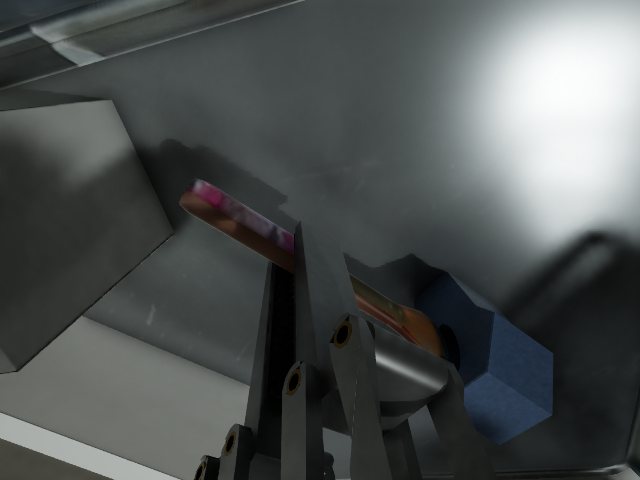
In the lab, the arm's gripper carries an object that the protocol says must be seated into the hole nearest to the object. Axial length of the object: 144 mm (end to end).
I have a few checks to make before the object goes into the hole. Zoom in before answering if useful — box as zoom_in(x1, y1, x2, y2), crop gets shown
zoom_in(330, 260, 480, 410)
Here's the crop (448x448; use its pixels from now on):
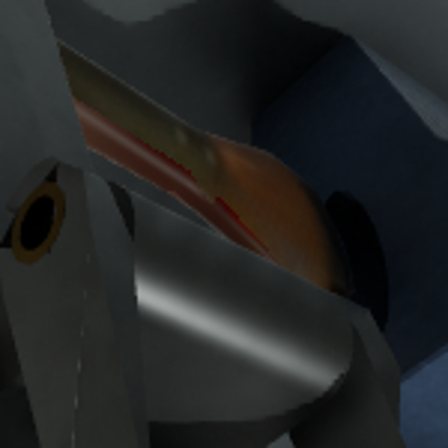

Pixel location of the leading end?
[338, 254]

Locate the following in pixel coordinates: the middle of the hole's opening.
[352, 261]

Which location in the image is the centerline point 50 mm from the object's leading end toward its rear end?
[114, 119]

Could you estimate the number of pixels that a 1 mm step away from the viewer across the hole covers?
3.8

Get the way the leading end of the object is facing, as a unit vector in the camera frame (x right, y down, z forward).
[0.81, 0.51, 0.28]

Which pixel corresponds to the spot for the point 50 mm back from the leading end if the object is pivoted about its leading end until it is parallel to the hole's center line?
[109, 103]

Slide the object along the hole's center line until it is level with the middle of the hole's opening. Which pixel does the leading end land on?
[351, 263]

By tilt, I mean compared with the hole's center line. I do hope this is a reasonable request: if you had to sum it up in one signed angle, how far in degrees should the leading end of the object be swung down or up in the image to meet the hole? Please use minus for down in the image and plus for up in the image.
-2°

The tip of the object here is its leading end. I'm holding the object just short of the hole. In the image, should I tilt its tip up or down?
Down

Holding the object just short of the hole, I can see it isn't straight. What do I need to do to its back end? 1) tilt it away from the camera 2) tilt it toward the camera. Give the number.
1

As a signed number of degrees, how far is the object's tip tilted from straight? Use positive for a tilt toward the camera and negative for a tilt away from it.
-5°
